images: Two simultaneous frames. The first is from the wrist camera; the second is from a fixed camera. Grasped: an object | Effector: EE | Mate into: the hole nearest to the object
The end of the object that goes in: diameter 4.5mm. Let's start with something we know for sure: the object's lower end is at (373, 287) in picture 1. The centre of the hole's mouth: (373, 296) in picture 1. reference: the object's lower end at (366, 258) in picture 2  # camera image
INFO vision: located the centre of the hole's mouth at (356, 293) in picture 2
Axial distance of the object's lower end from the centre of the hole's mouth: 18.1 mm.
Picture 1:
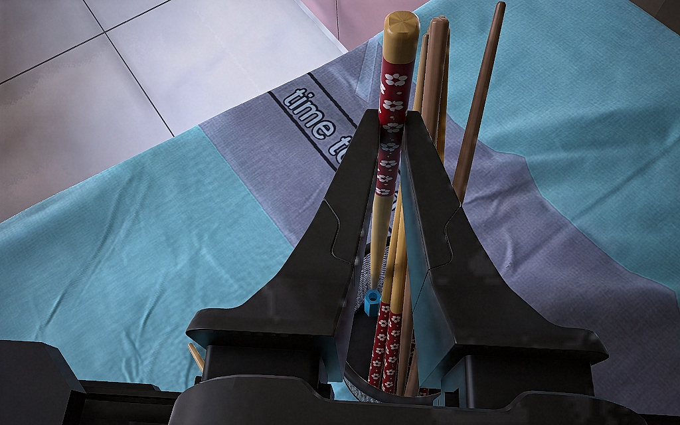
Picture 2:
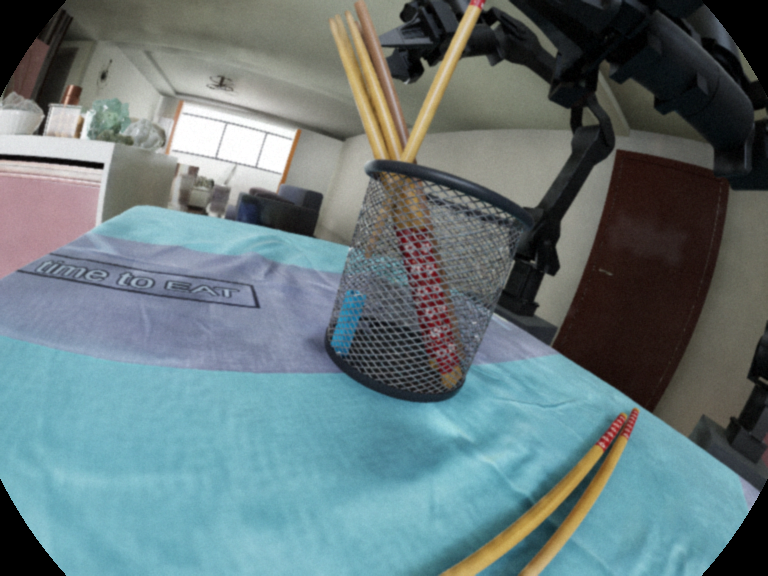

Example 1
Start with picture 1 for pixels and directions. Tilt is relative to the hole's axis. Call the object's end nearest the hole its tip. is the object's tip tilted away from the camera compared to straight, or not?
yes
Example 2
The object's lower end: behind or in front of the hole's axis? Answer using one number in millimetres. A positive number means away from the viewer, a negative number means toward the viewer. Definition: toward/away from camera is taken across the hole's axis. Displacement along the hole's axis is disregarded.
0.5
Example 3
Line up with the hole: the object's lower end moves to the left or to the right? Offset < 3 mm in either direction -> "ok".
ok
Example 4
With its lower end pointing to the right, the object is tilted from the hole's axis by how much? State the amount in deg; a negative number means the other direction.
-1
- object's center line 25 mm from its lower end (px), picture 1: (374, 277)
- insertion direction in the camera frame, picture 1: [0.04, 0.43, 0.90]
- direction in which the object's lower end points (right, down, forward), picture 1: [0.03, 0.37, 0.93]
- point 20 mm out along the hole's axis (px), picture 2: (368, 255)
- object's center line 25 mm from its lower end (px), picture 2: (386, 209)
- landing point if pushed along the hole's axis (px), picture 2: (355, 293)
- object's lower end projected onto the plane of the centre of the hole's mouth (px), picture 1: (373, 295)
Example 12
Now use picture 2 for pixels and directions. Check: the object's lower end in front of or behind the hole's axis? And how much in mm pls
0.1 mm behind
